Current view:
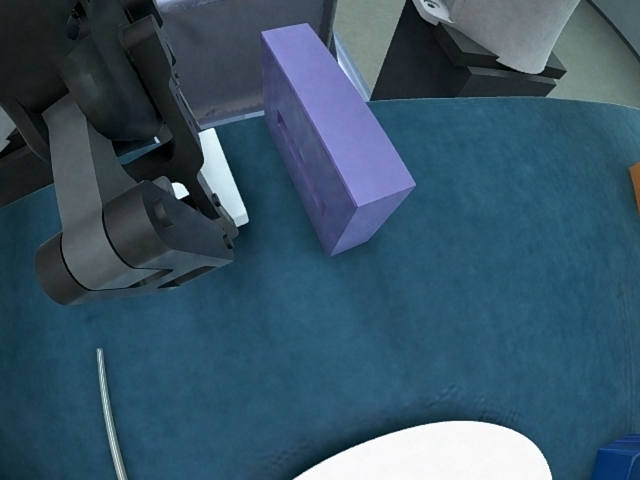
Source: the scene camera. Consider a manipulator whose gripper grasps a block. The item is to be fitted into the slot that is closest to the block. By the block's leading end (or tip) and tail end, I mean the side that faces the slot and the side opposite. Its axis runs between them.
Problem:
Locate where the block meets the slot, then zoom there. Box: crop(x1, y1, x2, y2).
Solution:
crop(150, 70, 420, 340)
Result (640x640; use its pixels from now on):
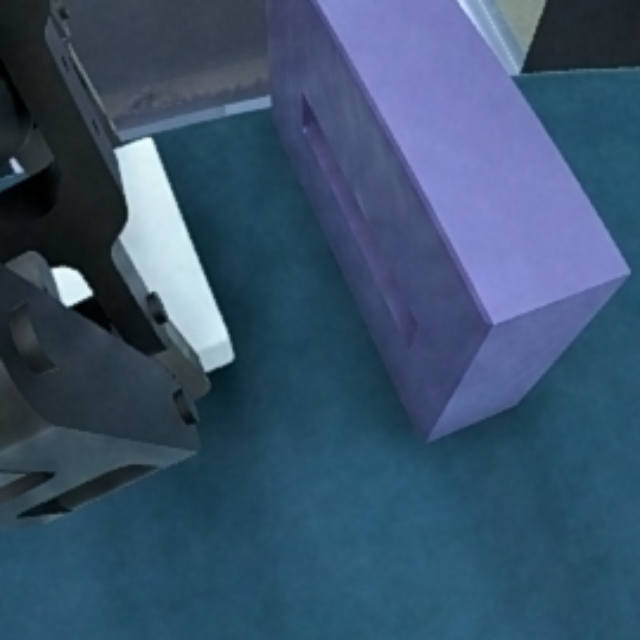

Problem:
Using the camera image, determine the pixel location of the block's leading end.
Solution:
[189, 241]

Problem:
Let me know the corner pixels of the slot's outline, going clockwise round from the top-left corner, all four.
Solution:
[302, 90], [418, 325], [409, 351], [302, 127]

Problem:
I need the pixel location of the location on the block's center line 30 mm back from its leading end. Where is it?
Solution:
[63, 292]

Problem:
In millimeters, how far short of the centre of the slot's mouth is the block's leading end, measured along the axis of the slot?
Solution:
31.2 mm

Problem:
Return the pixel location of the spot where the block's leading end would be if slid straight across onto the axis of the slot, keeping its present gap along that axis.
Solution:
[201, 267]

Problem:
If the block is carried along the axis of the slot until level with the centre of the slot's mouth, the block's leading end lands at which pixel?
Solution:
[321, 195]

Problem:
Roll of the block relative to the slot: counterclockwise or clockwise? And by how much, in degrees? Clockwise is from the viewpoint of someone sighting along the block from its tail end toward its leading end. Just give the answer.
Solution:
counterclockwise, 0.7°

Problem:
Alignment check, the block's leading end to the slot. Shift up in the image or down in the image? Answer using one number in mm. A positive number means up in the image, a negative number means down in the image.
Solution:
-5.7

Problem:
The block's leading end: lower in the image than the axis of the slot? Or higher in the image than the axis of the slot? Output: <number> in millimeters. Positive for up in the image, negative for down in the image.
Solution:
5.7

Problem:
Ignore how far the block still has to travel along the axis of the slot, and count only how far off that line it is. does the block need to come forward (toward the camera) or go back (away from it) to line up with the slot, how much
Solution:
forward, 23.0 mm

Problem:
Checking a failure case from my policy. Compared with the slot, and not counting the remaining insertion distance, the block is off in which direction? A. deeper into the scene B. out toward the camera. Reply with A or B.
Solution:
A

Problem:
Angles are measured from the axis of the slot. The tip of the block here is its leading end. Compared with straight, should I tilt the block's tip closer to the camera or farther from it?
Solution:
Closer to the camera.
